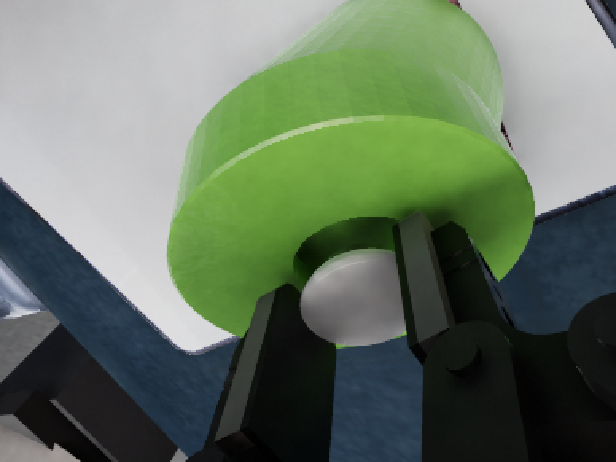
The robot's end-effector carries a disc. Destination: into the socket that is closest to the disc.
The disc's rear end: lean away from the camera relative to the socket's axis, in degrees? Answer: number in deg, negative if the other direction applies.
-9
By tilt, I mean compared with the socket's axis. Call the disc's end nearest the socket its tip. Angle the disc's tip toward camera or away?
toward
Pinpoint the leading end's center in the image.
(361, 273)
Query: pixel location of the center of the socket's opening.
(359, 260)
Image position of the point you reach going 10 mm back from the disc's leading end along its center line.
(367, 308)
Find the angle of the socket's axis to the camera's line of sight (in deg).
55°
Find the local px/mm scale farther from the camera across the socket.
2.5
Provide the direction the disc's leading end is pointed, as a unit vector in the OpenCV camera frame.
[-0.13, -0.51, 0.85]
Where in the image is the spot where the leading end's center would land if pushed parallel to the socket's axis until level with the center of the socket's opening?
(359, 260)
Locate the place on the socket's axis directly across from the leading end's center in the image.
(362, 273)
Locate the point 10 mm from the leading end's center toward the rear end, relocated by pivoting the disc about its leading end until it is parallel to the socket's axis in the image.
(368, 313)
